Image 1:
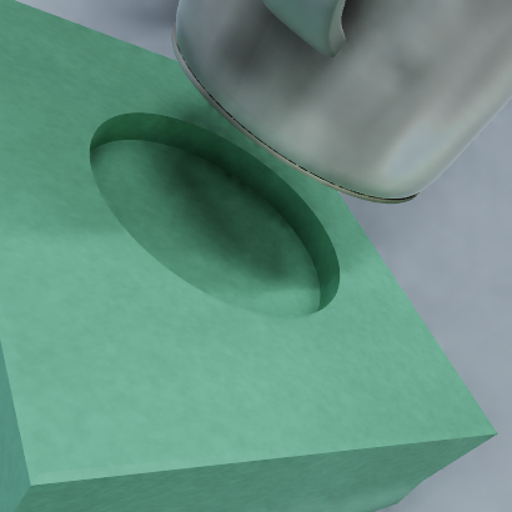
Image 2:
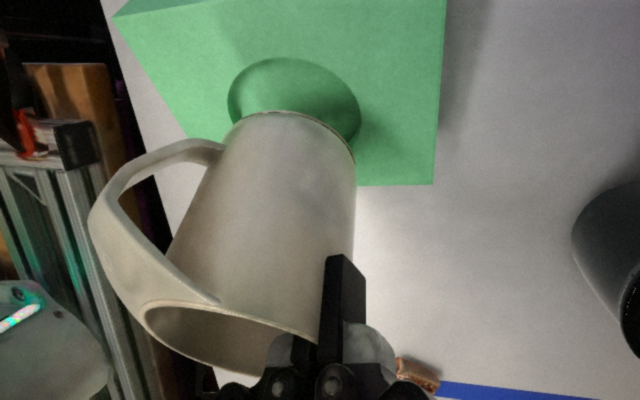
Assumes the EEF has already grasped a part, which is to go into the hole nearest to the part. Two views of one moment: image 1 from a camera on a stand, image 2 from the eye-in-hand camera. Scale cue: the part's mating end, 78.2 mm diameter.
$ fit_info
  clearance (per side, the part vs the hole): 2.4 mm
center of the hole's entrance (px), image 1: (225, 207)
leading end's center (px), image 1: (302, 107)
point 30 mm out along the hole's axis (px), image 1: (283, 119)
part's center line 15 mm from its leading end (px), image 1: (336, 52)
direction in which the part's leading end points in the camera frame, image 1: [-0.45, 0.60, 0.66]
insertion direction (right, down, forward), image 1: [-0.48, 0.59, 0.65]
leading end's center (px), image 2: (289, 165)
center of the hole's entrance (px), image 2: (293, 120)
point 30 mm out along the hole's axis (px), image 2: (284, 154)
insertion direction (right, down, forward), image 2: [0.14, -0.79, 0.60]
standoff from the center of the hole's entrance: 33.7 mm
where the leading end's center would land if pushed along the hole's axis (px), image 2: (299, 126)
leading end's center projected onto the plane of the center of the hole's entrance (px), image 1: (236, 204)
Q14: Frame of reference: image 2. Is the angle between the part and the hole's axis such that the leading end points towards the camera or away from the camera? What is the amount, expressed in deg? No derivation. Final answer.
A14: 2° away
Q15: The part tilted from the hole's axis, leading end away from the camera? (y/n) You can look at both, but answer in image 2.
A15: yes
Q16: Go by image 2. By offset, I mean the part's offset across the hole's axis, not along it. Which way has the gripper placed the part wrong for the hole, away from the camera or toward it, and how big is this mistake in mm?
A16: Away from the camera, 3.5 mm.
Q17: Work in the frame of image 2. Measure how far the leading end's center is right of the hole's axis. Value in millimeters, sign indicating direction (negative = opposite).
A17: 4.3
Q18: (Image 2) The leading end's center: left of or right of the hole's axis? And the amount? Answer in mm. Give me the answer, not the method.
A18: 4.3 mm right
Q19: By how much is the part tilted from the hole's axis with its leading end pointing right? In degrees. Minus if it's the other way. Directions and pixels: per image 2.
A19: 0
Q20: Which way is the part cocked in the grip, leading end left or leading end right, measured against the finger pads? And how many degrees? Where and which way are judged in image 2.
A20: 1° right
